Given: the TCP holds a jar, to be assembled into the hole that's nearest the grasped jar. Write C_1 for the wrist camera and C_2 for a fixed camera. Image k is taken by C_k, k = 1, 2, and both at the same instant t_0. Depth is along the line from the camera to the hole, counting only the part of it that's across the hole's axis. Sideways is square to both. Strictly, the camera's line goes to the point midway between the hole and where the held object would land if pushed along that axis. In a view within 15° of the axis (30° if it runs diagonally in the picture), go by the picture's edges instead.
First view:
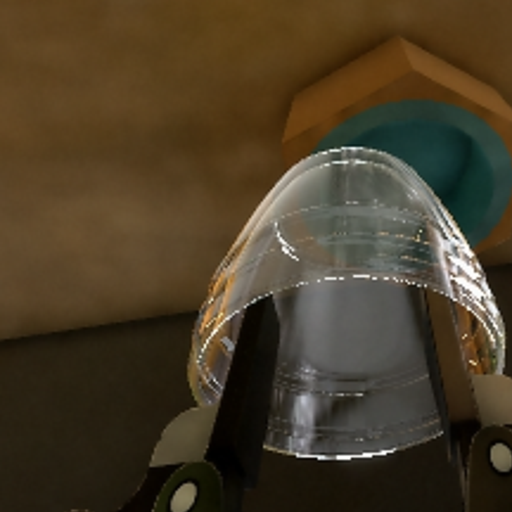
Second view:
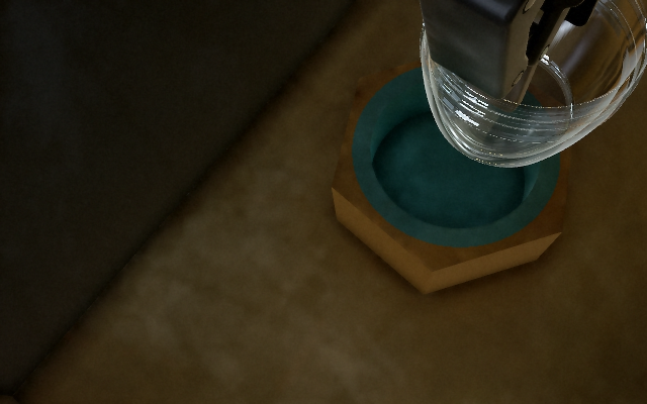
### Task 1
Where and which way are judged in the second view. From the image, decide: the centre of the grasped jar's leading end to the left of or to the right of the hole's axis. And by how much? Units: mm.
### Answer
Right, 14.4 mm

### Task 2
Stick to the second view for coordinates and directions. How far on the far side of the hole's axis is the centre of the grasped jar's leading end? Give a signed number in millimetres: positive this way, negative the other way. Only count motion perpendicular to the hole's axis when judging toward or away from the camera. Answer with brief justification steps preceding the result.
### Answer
The second view: leading end at [501, 107], hole at [454, 149]
The first view: leading end at [352, 210], hole at [407, 196]
Let g be the gap along the axis, d the offset away from the second view's camera, and s the offset to the right in the second view
s ≈ 14.4 mm
In the second view it looks 24.5 mm out along the axis: 0.46 g + 0.89 d - 0.05 s = 24.5
In the first view it looks 0.2 mm out along the axis: 0.66 g + 0.13 d - 0.74 s = 0.2
Solving: g = 12.1 mm, d = 22.1 mm
=> +22.1

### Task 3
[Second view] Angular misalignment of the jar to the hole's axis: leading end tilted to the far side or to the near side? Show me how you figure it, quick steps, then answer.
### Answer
If it were straight, the jar would be seen about 32° from end-on
It's seen about 34° from end-on
Its rear end leans 34 - 32 = 2° to the far side, so its leading end points to the near side
=> Near side

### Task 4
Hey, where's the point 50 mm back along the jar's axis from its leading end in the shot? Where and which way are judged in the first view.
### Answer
[350, 326]

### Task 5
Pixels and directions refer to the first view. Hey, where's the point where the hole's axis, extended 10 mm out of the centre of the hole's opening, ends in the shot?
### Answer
[411, 212]

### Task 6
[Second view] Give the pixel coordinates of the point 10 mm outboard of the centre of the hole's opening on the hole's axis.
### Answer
[457, 139]

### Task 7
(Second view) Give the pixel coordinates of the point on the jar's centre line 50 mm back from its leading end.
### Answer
[529, 41]

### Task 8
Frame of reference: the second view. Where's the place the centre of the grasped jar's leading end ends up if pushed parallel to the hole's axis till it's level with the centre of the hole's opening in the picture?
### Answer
[496, 119]

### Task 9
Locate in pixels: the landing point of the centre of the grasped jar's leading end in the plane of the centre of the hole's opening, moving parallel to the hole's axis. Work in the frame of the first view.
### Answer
[351, 191]

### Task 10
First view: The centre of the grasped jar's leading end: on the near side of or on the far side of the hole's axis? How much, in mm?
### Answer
Near side, 7.9 mm

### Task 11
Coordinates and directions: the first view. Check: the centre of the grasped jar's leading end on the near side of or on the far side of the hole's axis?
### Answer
Near side
